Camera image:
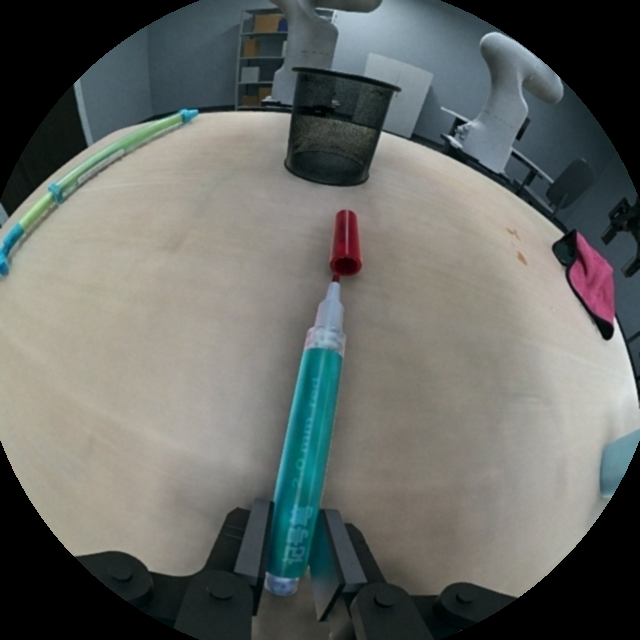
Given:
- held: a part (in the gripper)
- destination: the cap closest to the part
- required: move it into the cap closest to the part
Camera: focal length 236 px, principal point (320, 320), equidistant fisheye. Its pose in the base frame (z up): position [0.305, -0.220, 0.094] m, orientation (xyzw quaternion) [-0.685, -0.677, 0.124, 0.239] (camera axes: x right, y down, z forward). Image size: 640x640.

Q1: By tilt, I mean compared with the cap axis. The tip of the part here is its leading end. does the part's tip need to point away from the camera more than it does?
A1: no
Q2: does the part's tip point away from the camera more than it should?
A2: yes
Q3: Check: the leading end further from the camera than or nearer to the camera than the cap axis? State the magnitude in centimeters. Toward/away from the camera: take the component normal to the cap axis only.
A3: Nearer, 0.1 cm
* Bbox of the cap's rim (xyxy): [333, 257, 357, 274]
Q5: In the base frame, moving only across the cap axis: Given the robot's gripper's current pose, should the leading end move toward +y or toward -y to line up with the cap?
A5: +y
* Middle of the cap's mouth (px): (345, 266)
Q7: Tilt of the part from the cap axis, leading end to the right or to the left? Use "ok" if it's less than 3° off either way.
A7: Right
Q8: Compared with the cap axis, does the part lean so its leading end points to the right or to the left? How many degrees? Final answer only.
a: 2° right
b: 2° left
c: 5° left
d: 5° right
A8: d
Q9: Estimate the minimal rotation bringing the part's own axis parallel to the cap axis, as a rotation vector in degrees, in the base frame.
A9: [0, 1, 5]
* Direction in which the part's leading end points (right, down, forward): [0.16, -0.84, 0.52]
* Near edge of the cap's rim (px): (346, 257)
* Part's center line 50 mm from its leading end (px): (320, 371)
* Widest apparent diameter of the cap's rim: 24 px
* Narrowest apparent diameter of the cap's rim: 16 px
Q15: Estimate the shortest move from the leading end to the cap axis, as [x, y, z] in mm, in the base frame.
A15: [0.6, 4.4, 0.2]
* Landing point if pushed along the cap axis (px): (337, 264)
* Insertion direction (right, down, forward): [0.08, -0.86, 0.50]
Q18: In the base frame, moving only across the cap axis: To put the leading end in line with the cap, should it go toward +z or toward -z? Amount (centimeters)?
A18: 0.0 cm
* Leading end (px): (336, 274)
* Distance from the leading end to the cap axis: 0.4 cm
